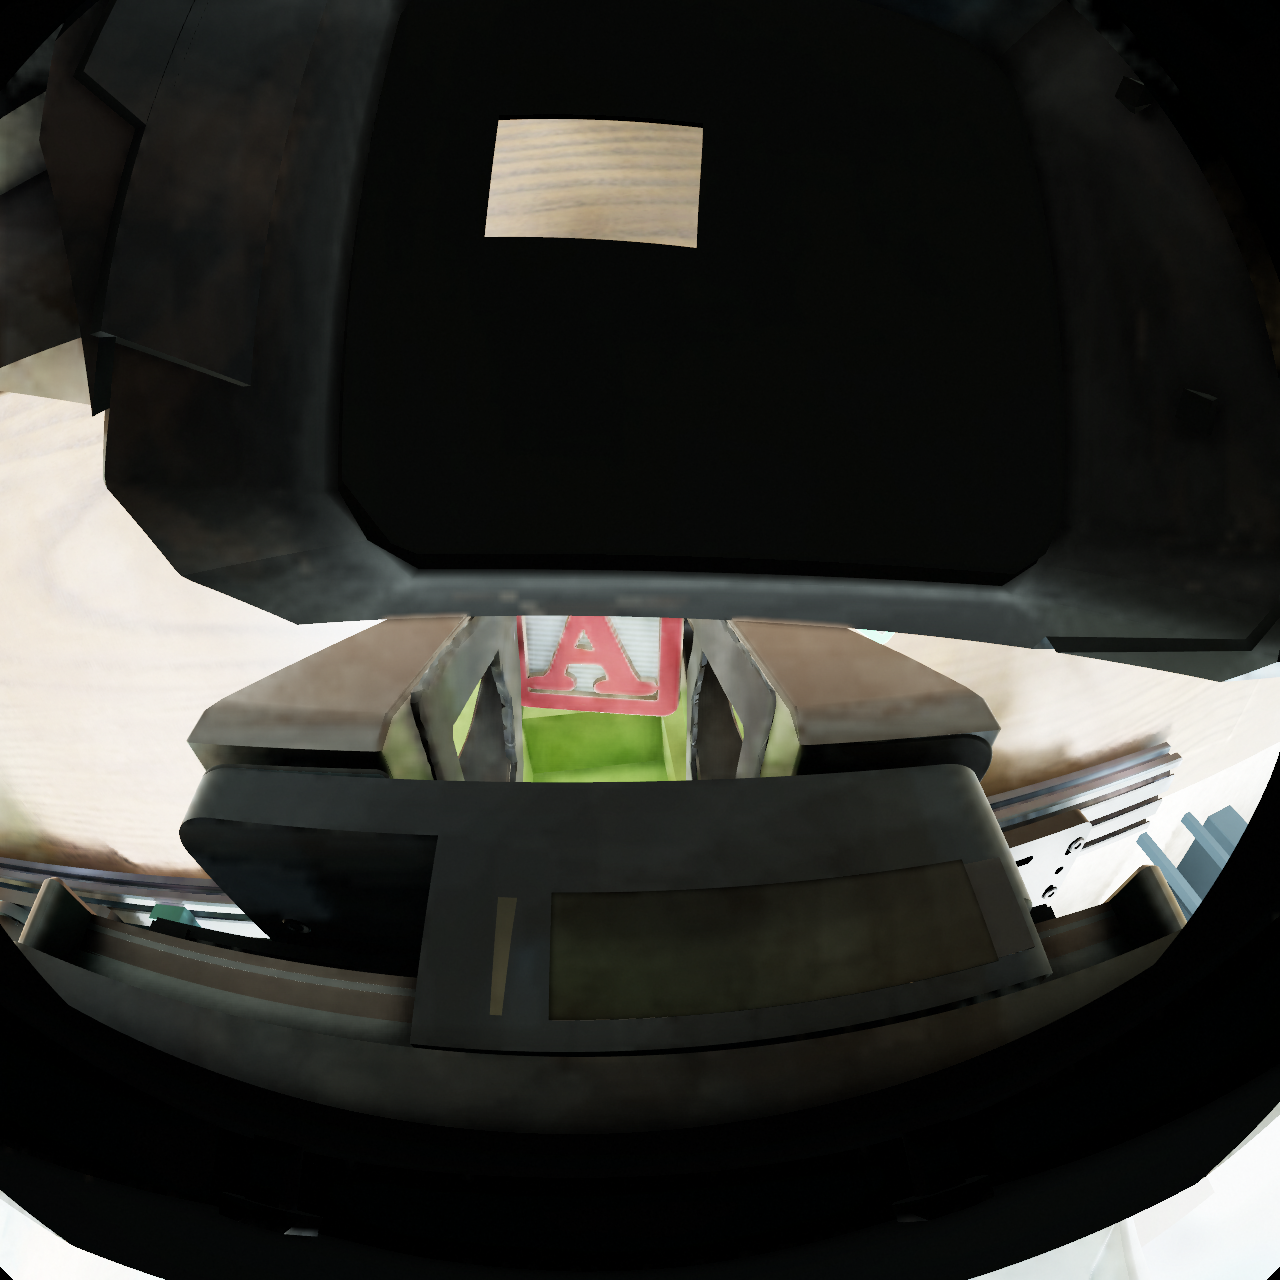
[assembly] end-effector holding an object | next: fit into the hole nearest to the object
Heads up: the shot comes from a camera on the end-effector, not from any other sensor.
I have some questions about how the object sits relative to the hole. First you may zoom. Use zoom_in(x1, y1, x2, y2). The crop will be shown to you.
zoom_in(320, 510, 750, 940)
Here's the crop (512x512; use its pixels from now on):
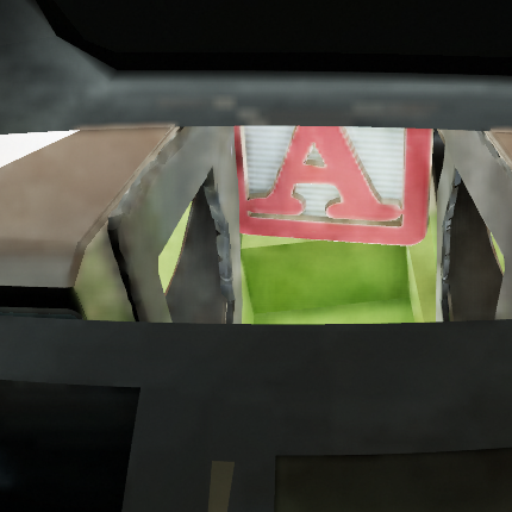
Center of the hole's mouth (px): (323, 294)
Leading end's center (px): (339, 188)
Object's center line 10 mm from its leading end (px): (338, 134)
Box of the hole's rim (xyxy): [225, 230, 429, 370]
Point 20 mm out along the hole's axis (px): (309, 204)
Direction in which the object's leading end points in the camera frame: [-0.01, 0.87, 0.49]
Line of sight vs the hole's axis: 50°
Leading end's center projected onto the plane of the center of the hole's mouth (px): (353, 298)
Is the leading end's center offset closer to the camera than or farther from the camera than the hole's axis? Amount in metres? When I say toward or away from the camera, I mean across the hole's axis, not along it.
0.0023 m closer
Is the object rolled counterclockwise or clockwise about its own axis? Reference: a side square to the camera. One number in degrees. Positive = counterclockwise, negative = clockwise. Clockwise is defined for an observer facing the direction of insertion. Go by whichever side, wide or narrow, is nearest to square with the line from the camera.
-8
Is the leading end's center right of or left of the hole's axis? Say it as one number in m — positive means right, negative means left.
0.0053
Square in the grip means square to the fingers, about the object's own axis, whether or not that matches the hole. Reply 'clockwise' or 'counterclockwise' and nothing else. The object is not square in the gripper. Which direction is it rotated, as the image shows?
clockwise
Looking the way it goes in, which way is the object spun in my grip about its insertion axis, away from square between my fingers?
Clockwise
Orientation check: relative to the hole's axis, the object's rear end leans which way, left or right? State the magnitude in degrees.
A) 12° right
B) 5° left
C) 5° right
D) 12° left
C
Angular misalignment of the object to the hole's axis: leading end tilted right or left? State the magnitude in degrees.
5° left
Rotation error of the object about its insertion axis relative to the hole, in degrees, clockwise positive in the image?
+10
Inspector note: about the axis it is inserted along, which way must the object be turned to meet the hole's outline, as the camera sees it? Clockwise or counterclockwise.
counterclockwise
